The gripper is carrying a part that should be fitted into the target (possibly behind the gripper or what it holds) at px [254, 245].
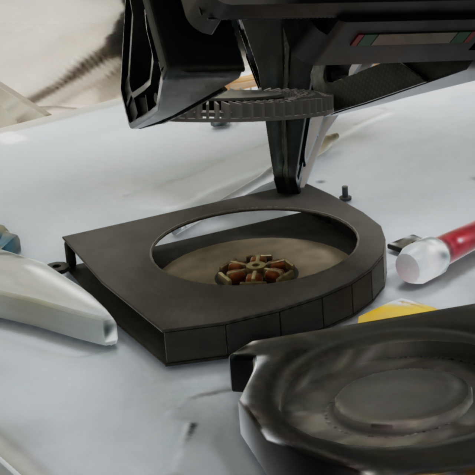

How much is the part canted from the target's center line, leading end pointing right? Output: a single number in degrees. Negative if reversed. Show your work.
Leading end at [230, 112]
10 mm back along its center line: [229, 77]
If it were straight, that would be at [227, 78]
The difference has a component of 2.2 px right
At about 3.52 px/mm, that's 2.2 / 3.52 = 0.6 mm
Its upper end leans asin(0.6 / 10) = 3° that way, so its leading end points left
Answer: -3

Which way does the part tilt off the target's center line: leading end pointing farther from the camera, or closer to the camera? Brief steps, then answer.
Leading end at [230, 112]
10 mm back along its center line: [229, 77]
If it were straight, that would be at [227, 78]
The difference has a component of 2.2 px farther from the camera
At about 1.01 px/mm, that's 2.2 / 1.01 = 2.2 mm
Its upper end leans asin(2.2 / 10) = 13° that way, so its leading end points closer to the camera
Answer: closer

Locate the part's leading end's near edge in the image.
[232, 122]

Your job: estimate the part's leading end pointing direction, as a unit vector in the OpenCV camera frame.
[0.01, 0.99, 0.16]

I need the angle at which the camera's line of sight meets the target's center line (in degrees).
68°

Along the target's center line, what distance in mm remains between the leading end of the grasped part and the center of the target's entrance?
40.9 mm

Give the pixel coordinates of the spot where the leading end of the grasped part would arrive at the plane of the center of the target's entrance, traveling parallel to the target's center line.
[240, 244]
